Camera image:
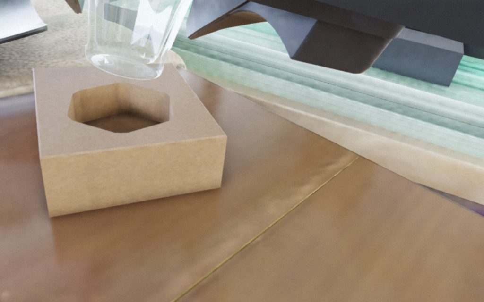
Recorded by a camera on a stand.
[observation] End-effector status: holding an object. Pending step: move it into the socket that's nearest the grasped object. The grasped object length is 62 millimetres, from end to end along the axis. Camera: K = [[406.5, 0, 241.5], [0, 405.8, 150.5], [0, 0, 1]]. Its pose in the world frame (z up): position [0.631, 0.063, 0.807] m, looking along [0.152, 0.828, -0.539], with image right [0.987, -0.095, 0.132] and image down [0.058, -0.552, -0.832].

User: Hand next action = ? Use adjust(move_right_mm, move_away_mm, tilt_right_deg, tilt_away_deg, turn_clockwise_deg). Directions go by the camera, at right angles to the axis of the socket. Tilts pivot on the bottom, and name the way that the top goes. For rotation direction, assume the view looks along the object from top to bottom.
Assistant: adjust(-1.1, -30.7, -13, -5, 0)

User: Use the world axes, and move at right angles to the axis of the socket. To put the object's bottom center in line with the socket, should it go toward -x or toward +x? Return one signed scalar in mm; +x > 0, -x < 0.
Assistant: 4

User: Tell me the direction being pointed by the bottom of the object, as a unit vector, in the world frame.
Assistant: [-0.20, -0.11, -0.97]

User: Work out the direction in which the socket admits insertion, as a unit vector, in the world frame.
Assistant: [0.00, 0.00, -1.00]

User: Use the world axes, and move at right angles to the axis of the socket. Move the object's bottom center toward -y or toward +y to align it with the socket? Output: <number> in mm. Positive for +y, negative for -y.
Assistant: -30

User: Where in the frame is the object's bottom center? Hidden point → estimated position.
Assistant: (123, 66)

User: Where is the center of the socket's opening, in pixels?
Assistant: (122, 105)

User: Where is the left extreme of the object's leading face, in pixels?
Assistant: (84, 56)

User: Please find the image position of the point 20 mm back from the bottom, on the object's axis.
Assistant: (132, 25)

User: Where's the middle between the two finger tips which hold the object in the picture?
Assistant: (139, 20)

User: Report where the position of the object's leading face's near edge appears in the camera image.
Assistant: (124, 78)

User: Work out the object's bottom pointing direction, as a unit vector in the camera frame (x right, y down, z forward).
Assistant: [-0.32, 0.86, 0.40]

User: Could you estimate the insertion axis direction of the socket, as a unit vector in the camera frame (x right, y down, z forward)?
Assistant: [-0.13, 0.83, 0.54]

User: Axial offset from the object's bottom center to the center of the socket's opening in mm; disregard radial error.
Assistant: 5 mm

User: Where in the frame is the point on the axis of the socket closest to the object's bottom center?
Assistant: (122, 94)

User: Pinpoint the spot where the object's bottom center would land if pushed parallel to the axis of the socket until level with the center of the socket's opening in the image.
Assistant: (124, 76)

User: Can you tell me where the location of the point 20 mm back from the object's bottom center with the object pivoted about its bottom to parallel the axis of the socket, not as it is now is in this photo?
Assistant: (122, 24)

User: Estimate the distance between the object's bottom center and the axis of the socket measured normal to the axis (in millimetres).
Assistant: 31
